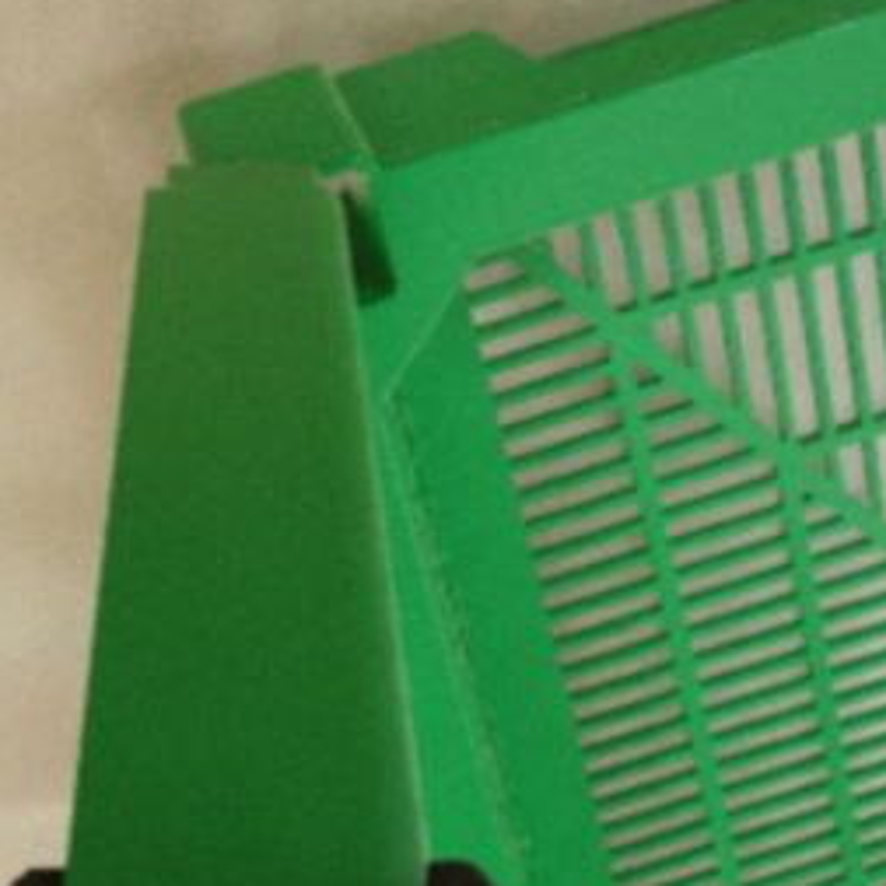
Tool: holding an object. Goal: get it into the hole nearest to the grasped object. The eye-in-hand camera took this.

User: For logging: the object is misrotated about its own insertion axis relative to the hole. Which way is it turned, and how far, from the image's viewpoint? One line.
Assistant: clockwise 15 degrees

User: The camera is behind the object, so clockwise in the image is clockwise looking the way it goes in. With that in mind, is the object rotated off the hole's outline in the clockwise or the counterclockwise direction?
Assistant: It's rotated off in the clockwise direction.

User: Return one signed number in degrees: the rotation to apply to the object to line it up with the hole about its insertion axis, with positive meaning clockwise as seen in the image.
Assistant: -15

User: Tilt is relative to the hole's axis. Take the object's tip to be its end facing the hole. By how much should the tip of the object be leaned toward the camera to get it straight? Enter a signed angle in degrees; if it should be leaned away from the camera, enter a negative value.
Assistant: 8°

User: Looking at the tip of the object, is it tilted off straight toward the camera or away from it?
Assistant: Away

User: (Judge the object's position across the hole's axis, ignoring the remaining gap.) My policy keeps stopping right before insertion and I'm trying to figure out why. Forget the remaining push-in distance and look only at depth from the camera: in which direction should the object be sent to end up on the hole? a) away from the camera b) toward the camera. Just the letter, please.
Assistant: a

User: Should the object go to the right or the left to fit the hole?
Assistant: It should go to the right.

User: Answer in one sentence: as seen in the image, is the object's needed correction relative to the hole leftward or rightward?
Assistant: Its needed correction is rightward.

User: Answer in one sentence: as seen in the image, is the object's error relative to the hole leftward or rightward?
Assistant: Its error is leftward.

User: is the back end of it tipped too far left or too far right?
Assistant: left

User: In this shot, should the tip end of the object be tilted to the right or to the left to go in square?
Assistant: It should be tilted to the left.
